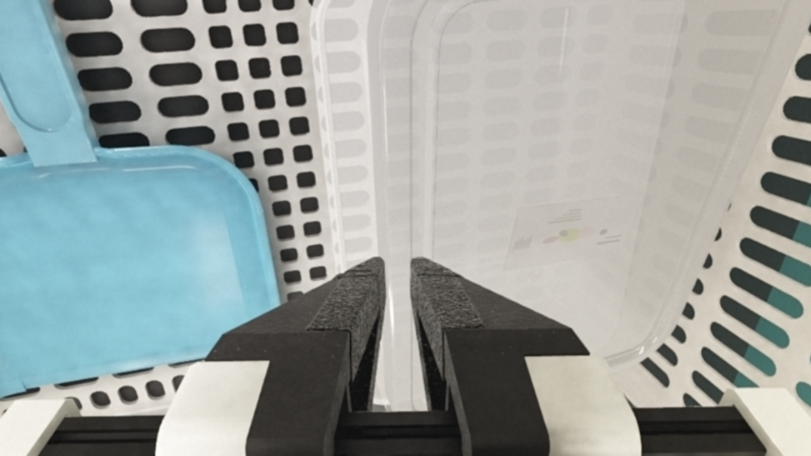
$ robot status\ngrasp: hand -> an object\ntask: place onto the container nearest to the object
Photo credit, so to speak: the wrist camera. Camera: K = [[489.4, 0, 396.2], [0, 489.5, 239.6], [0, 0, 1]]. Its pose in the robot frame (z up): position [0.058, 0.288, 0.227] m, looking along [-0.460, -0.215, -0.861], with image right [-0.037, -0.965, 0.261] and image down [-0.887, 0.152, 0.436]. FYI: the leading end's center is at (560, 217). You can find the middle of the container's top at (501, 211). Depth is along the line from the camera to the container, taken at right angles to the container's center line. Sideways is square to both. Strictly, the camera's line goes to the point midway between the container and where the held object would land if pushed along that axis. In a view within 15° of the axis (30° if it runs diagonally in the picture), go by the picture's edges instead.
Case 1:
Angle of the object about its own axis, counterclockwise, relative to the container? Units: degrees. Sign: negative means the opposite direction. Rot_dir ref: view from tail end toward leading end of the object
2

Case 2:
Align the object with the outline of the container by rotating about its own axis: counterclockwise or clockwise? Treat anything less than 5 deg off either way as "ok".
ok

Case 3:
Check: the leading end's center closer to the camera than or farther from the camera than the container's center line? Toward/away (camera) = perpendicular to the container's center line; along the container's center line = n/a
Farther

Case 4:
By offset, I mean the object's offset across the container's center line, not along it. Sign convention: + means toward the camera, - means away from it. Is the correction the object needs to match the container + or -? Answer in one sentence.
The correction is +.

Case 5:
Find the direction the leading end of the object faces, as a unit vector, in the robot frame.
[0.14, 0.06, -0.99]

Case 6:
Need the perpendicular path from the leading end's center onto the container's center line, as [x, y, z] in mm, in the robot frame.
[-3.2, 16.0, 0.0]

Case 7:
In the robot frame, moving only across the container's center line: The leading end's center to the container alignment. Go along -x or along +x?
-x

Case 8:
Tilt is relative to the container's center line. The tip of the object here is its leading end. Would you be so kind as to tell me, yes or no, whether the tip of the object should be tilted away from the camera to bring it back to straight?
Yes

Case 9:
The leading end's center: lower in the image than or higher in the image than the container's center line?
Higher

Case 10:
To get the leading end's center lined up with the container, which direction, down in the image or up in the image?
Down
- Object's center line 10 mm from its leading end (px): (576, 231)
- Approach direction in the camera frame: [-0.26, -0.44, 0.86]
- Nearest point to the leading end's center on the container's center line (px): (523, 230)
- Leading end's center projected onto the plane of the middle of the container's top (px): (536, 199)
